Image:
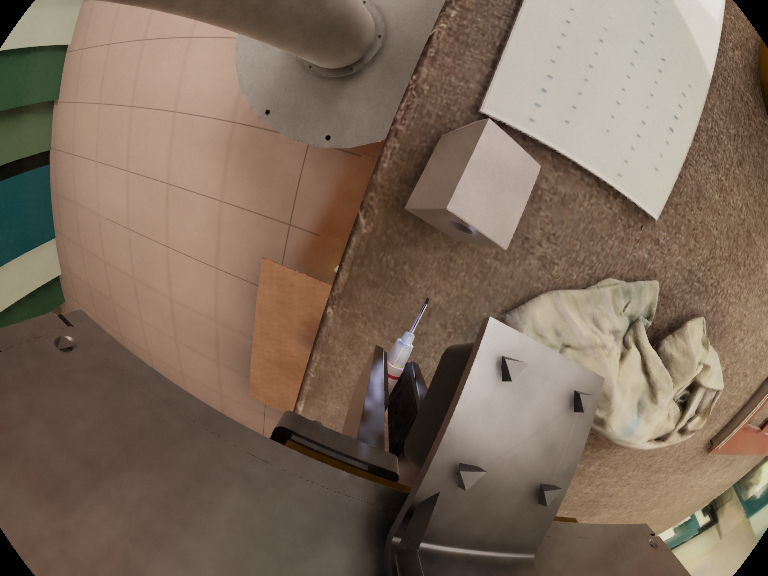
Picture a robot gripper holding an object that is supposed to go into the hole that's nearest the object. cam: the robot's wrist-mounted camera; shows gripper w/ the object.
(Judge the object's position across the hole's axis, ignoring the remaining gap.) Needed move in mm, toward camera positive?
10.0 mm
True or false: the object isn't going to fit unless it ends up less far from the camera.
True
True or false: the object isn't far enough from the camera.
False
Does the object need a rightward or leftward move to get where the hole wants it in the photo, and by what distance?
Leftward, 1.3 mm
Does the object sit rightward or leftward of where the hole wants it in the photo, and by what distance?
Rightward, 1.3 mm
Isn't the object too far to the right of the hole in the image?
Yes
